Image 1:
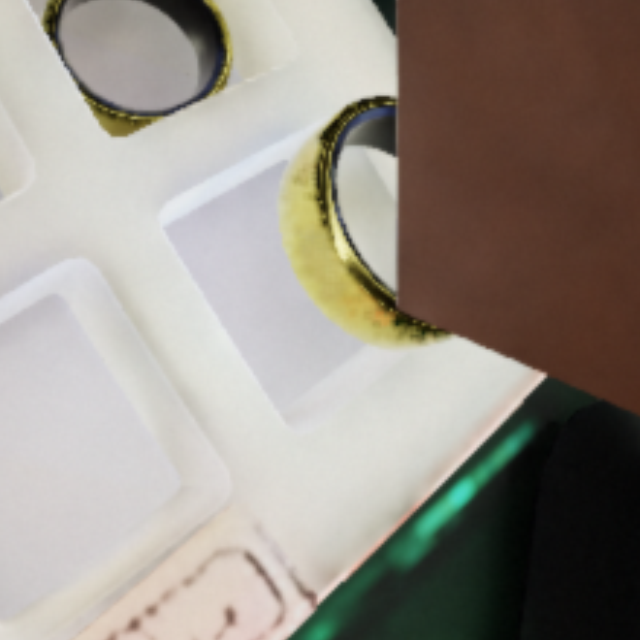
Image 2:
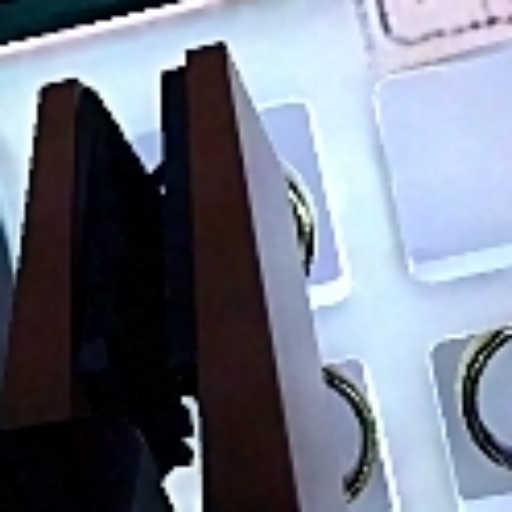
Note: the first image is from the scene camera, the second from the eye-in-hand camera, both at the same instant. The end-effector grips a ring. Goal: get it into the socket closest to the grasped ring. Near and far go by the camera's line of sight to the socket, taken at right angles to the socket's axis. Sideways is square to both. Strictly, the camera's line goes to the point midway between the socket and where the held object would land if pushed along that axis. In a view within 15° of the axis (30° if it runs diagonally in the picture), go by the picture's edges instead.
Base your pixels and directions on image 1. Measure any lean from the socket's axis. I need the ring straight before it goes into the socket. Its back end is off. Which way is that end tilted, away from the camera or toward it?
Away from the camera.
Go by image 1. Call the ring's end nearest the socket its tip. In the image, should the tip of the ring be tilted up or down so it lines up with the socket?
up
